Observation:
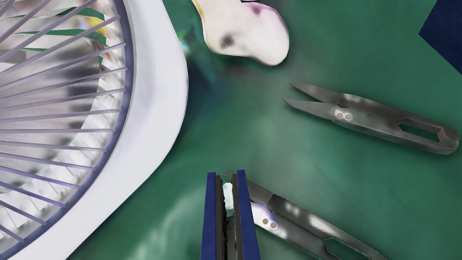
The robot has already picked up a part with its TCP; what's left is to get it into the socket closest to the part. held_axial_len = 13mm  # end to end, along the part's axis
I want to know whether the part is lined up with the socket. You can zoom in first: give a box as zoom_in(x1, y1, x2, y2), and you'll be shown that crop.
zoom_in(190, 160, 290, 260)
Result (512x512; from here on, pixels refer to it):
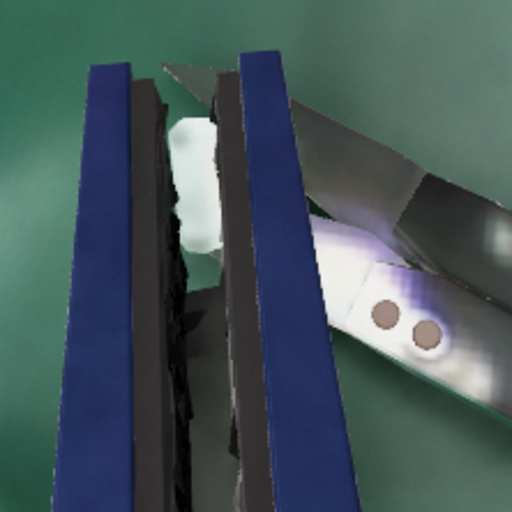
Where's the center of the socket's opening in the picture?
[177, 327]
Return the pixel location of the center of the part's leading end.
[208, 248]
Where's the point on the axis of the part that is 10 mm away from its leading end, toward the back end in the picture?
[198, 151]
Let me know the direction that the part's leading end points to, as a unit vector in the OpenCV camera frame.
[0.09, 0.96, 0.27]
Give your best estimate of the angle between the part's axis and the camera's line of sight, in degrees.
61.1
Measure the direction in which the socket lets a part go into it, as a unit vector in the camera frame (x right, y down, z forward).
[0.18, 0.85, 0.49]
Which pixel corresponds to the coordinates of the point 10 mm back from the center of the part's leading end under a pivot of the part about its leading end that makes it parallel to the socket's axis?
[188, 166]
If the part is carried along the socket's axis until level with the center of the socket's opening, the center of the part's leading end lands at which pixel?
[221, 300]
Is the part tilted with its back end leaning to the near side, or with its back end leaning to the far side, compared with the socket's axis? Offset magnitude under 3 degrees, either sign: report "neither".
far side
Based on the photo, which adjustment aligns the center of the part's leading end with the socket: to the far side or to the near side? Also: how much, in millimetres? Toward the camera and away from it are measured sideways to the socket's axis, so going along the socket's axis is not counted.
1.9 mm to the near side
